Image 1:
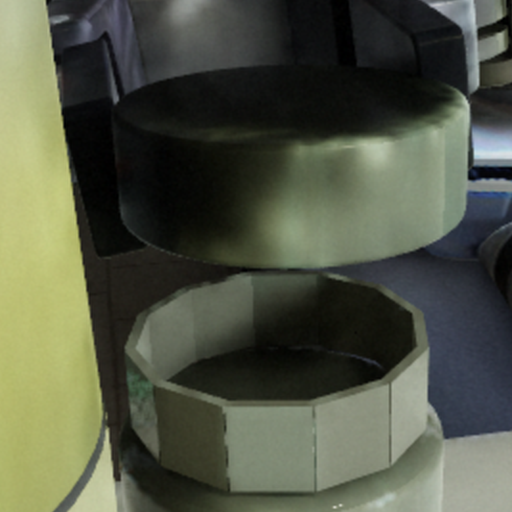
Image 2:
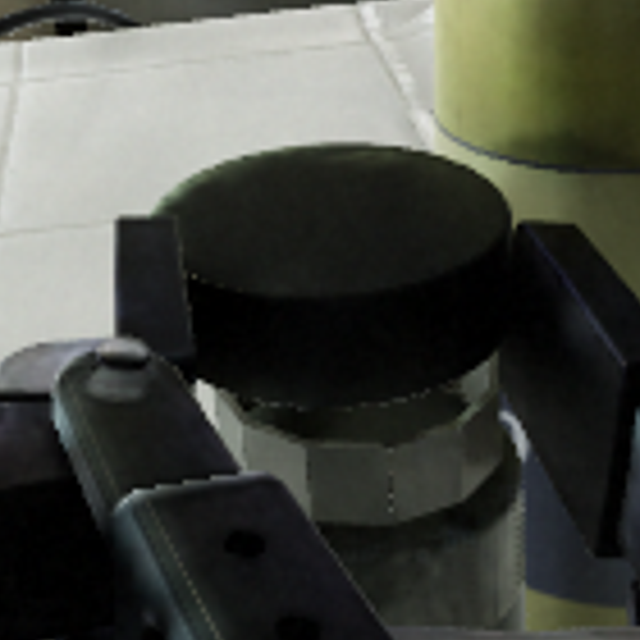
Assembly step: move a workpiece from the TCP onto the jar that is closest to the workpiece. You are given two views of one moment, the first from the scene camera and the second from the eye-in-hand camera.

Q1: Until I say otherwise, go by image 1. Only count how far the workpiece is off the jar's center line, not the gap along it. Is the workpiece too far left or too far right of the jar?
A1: right

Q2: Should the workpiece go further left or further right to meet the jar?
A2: left

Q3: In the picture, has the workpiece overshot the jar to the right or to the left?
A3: It has overshot to the right.

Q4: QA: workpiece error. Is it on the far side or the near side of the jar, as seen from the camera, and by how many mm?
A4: Far side, 8.8 mm

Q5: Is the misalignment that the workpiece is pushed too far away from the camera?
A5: Yes

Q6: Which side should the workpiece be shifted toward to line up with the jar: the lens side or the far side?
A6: the lens side
